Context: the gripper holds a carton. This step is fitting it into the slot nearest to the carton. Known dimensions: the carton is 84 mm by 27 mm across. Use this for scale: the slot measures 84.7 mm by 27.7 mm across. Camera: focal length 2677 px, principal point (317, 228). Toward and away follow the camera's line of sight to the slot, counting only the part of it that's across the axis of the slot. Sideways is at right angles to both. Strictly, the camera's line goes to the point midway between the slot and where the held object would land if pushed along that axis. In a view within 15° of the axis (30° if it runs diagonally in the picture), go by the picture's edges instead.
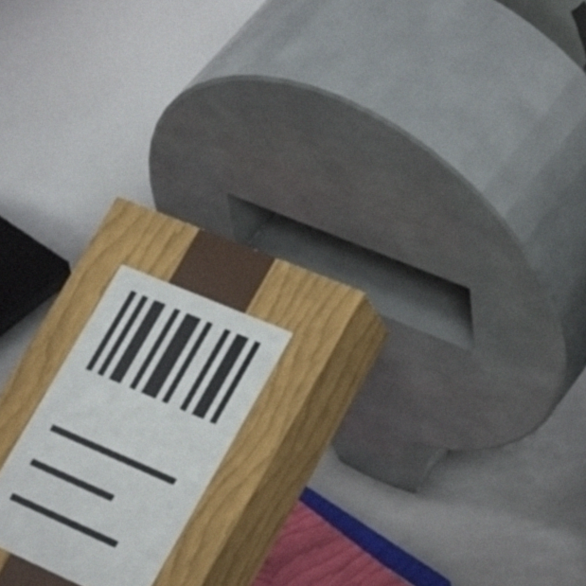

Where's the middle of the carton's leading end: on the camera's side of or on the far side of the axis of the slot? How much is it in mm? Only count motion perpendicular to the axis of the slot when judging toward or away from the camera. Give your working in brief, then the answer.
Leading end at (252, 264), slot at (349, 271)
Gap along the axis ≈ 32.7 mm
Pushed straight in, it lands at (314, 191)
Its miss has a component of 38.8 px towards the camera
Scale that way ≈ 1.88 px/mm
Offset = 38.8 / 1.88 = 20.6 mm
Final answer: Camera's side, 20.6 mm
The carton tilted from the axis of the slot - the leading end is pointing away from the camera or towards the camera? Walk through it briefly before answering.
If it were straight, the carton would be seen about 58° from end-on
It's seen about 74° from end-on
Its back end leans 74 - 58 = 16° away from the camera, so its leading end points towards the camera
Final answer: Towards
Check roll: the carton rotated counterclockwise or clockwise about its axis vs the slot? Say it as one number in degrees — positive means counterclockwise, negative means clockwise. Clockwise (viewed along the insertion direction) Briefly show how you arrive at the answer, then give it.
Across its leading end, its midline runs from (132, 217) to (377, 313)
Matched to the slot, that would run from (132, 216) to (378, 314)
So it's rolled about 1° counterclockwise
Final answer: 1
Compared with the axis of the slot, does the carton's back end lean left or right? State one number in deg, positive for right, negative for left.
10
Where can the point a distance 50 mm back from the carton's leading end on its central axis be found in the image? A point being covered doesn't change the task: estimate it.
(166, 414)
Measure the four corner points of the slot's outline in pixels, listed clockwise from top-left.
(226, 192), (469, 288), (475, 352), (237, 256)
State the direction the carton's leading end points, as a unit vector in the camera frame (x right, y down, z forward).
[0.47, -0.83, 0.29]
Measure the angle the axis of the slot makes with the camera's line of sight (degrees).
57 deg
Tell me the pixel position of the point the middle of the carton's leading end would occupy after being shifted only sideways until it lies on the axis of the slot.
(289, 344)
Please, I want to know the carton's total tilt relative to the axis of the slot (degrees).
19 deg
